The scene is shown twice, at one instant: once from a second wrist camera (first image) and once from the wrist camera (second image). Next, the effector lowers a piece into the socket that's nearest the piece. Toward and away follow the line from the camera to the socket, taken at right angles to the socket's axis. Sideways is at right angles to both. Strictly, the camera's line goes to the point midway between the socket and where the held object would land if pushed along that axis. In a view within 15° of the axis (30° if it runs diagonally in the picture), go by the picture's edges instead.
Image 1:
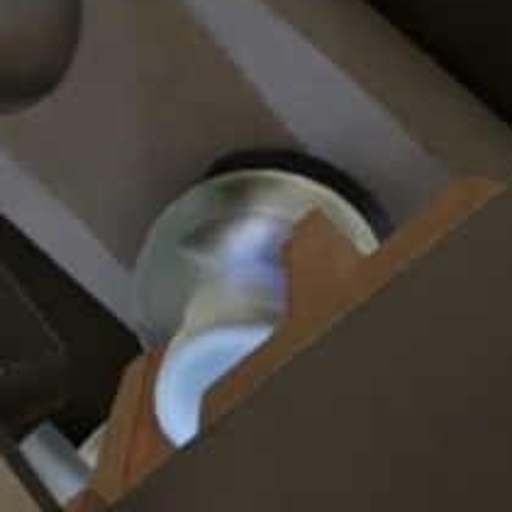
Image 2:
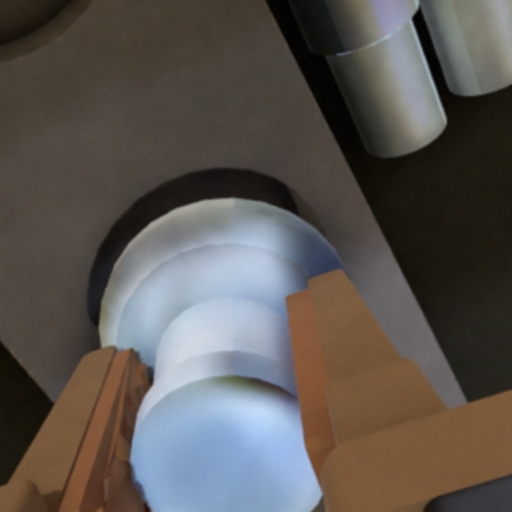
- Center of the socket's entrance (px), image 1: (280, 271)
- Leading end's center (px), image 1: (260, 292)
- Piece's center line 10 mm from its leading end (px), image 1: (256, 321)
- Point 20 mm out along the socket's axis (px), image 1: (225, 332)
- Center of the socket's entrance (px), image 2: (213, 289)
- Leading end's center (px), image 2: (229, 318)
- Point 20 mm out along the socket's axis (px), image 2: (262, 359)
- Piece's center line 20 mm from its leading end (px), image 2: (229, 395)
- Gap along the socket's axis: 8.3 mm
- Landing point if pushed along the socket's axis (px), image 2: (211, 292)
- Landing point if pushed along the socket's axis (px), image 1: (282, 268)

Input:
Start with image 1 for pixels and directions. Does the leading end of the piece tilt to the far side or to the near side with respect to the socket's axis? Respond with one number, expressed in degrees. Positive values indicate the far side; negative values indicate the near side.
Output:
+14

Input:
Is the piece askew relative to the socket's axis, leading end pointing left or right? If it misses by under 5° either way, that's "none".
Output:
Left

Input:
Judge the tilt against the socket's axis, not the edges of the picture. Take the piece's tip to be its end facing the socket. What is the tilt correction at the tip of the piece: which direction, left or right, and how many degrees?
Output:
Right, 12°

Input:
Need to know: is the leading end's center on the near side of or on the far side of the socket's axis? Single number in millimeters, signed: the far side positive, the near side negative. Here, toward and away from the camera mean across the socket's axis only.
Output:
-0.5

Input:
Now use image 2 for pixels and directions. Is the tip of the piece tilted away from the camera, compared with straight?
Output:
Yes

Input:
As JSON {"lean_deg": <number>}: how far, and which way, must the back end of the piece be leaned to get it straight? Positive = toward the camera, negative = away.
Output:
{"lean_deg": -12}
